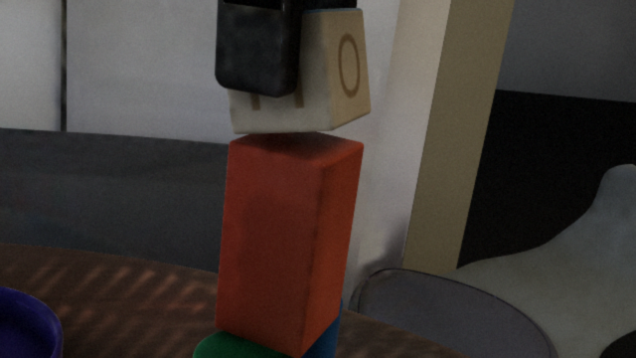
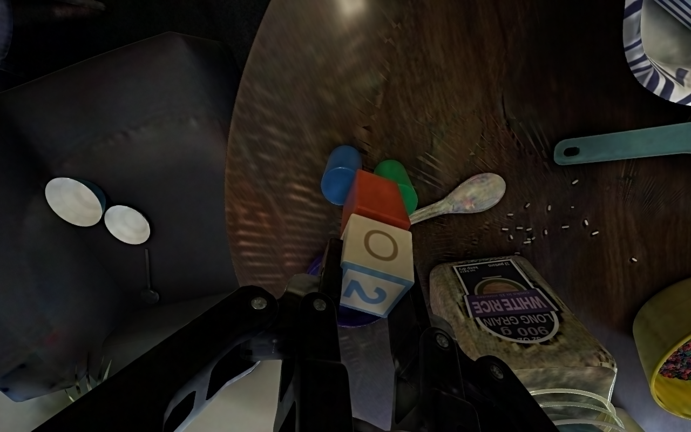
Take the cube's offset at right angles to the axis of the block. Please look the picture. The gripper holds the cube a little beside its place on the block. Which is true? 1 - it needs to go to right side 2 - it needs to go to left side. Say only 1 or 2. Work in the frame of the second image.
1
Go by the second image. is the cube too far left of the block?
yes
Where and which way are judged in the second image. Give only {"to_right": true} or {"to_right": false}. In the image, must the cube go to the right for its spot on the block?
{"to_right": true}
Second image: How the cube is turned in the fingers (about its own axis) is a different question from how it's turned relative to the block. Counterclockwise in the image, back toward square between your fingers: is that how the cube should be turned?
No
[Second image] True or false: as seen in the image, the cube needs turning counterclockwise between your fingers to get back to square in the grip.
False
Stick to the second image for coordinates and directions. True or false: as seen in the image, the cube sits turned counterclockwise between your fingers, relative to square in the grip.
True
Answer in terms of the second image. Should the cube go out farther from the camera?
Yes
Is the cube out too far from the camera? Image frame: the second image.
No
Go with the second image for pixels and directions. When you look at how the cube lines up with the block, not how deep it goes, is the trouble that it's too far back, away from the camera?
No
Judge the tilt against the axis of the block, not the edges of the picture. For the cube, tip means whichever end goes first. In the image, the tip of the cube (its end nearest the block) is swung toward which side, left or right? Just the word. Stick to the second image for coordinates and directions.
right
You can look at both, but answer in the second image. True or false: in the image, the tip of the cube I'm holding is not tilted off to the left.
True
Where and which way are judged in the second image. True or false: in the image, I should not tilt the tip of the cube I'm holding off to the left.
False
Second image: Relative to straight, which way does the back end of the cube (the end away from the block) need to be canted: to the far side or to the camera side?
Camera side
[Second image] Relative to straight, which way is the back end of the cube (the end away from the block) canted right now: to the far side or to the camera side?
Far side
